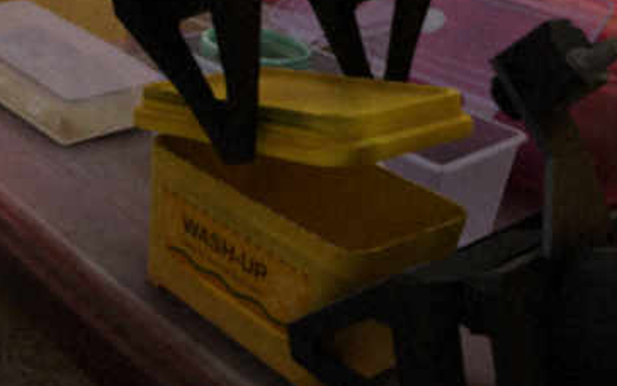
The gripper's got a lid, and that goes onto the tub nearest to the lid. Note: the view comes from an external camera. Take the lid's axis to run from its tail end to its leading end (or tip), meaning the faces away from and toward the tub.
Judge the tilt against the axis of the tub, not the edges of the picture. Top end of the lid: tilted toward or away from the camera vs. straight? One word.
away

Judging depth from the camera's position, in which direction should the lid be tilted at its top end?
Toward the camera's position

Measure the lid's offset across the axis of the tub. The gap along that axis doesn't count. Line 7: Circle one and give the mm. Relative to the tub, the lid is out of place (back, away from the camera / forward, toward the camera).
Back, away from the camera, 3.5 mm

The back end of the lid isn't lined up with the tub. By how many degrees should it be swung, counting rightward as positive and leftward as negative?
+11°

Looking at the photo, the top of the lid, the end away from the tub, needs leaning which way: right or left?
right

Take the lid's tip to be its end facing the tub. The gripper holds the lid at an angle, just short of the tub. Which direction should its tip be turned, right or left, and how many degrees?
Left, 11 degrees

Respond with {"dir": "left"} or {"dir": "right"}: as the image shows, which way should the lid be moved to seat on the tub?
{"dir": "right"}
